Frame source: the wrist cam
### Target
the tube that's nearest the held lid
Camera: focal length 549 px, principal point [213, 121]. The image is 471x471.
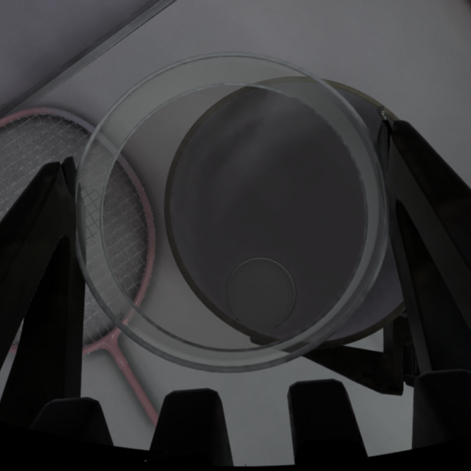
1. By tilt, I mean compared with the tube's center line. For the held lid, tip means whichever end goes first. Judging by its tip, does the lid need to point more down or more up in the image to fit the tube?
down
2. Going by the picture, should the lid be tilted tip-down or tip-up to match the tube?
tip-down
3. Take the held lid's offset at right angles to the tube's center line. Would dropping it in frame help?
No
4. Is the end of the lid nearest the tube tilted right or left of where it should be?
right
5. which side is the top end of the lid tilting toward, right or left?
left
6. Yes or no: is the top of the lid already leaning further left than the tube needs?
yes
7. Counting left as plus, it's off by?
16.3 mm
